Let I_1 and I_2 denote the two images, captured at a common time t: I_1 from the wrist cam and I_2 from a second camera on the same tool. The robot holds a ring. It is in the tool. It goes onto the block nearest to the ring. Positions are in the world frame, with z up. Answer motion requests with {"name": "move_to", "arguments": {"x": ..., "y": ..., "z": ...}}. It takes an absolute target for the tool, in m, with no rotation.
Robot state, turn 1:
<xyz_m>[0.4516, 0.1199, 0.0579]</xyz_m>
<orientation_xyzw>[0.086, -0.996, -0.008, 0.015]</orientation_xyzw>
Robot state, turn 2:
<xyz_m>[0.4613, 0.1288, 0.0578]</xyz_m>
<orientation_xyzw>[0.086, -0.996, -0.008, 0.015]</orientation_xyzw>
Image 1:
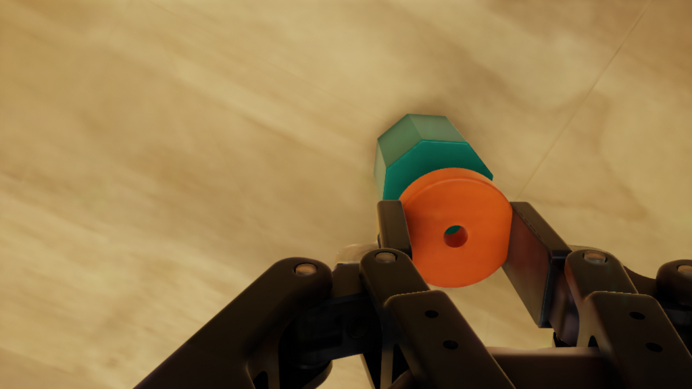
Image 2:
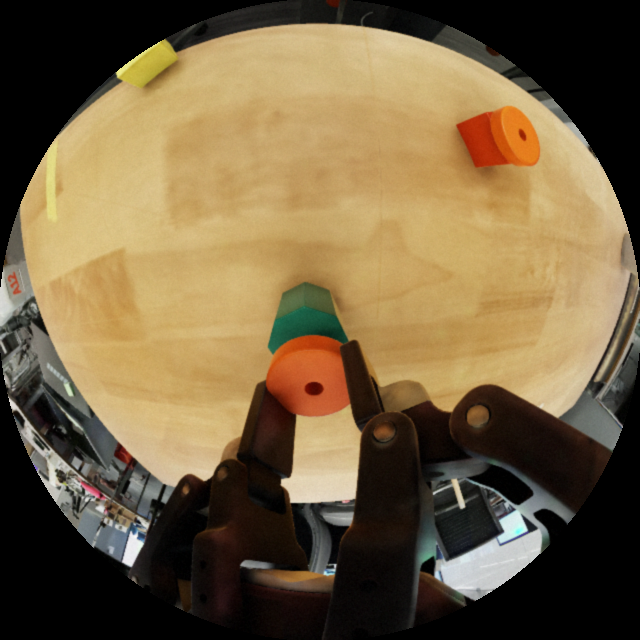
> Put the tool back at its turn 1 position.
{"name": "move_to", "arguments": {"x": 0.4516, "y": 0.1199, "z": 0.0579}}

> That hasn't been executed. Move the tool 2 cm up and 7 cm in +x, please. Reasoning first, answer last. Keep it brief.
Now at [0.4613, 0.1288, 0.0578]
Move by [0.0700, 0.0000, 0.0200]
x: 0.4613 + 0.0700 = 0.5313
y: 0.1288 + 0.0000 = 0.1288
z: 0.0578 + 0.0200 = 0.0778
So: {"name": "move_to", "arguments": {"x": 0.5313, "y": 0.1288, "z": 0.0778}}
